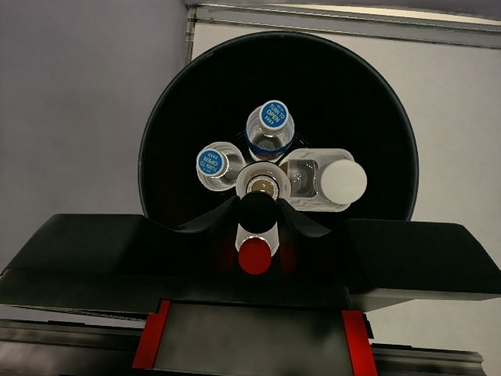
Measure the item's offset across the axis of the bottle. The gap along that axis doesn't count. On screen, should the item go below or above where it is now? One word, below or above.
above
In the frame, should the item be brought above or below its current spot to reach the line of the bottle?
Above
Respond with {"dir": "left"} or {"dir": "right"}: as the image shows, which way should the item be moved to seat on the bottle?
{"dir": "right"}
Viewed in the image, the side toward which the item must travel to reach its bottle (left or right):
Right
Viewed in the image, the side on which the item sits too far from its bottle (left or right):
Left
